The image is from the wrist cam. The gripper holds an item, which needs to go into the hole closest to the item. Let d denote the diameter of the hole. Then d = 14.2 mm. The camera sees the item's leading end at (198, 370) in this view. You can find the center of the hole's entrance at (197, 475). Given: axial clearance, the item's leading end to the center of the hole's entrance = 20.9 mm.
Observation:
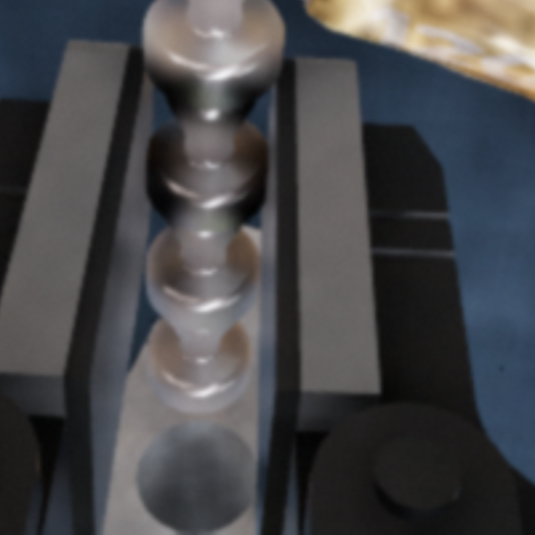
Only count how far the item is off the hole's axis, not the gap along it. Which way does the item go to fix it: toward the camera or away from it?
Toward the camera, 1.6 mm.
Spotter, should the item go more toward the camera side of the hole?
Yes
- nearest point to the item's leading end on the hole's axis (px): (200, 383)
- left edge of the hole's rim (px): (136, 475)
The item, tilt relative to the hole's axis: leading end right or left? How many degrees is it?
1 deg left
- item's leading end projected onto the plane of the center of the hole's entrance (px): (196, 463)
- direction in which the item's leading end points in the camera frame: [-0.10, 0.67, 0.74]
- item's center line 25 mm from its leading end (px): (205, 229)
